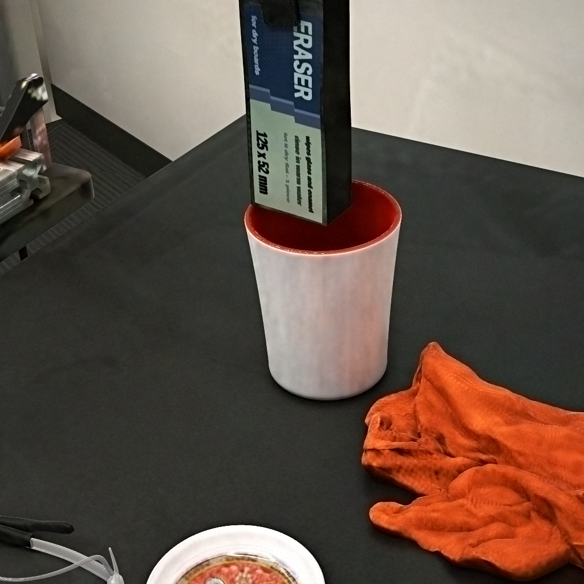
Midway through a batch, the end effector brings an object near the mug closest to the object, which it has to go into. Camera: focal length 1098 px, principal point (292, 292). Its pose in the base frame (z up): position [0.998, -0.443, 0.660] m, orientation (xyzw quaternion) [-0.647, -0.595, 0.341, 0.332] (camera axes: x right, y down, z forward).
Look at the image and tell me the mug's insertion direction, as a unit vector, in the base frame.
[0.00, 0.00, -1.00]

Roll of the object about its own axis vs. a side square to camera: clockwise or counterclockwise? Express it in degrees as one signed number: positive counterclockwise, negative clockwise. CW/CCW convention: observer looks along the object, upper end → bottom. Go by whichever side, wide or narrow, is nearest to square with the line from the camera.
-35

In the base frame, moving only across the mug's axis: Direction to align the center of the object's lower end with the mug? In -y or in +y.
+y

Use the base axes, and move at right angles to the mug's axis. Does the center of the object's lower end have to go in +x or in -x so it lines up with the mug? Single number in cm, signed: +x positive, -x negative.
0.5

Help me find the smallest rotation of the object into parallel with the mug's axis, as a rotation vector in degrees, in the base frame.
[0, 0, 0]

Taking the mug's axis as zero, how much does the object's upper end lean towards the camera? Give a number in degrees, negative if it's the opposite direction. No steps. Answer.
0

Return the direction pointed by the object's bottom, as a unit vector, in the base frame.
[0.00, -0.01, -1.00]

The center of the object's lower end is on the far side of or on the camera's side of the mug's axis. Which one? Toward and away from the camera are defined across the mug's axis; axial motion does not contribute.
far side

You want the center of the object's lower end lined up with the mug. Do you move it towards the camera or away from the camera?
towards
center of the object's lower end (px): (300, 205)
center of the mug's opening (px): (322, 212)
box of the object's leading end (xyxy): [248, 184, 353, 228]
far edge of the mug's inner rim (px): (320, 179)
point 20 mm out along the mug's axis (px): (321, 181)
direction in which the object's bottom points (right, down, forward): [0.04, 0.83, 0.55]
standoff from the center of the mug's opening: 0.3 cm
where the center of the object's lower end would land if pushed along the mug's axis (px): (300, 209)
